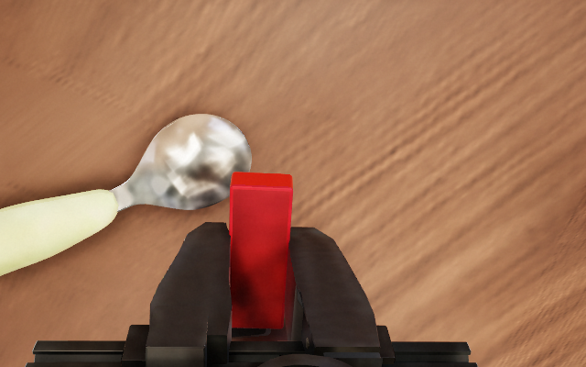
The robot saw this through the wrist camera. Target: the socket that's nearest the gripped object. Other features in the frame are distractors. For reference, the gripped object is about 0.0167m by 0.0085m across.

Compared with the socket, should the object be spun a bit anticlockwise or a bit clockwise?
clockwise
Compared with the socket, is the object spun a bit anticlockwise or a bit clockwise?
anticlockwise
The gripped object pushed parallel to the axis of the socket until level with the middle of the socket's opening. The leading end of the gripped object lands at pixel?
[257, 326]
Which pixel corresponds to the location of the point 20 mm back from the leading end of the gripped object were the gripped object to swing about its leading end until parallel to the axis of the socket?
[242, 263]
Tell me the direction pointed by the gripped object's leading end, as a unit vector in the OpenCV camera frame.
[-0.07, 0.87, 0.49]
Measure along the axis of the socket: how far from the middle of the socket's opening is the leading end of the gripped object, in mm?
2.6 mm
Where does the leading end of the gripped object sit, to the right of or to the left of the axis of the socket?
right
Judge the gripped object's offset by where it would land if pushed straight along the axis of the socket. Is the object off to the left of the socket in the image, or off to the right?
It's off to the right.
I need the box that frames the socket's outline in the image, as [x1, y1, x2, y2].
[204, 312, 268, 340]
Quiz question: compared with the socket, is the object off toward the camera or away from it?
Toward it
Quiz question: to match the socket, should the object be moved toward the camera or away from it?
Away from it
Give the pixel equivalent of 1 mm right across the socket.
3.3
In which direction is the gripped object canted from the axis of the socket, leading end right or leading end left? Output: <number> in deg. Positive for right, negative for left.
-12
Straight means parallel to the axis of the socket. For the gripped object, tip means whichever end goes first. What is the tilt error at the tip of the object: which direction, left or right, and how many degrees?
Left, 12°
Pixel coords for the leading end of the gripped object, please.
[255, 319]
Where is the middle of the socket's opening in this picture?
[237, 326]
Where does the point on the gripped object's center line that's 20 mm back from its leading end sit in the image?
[258, 267]
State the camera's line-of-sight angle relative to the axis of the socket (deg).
55
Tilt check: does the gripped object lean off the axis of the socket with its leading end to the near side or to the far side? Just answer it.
far side
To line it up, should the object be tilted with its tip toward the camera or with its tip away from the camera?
Tilt it 10° with its tip toward the camera.
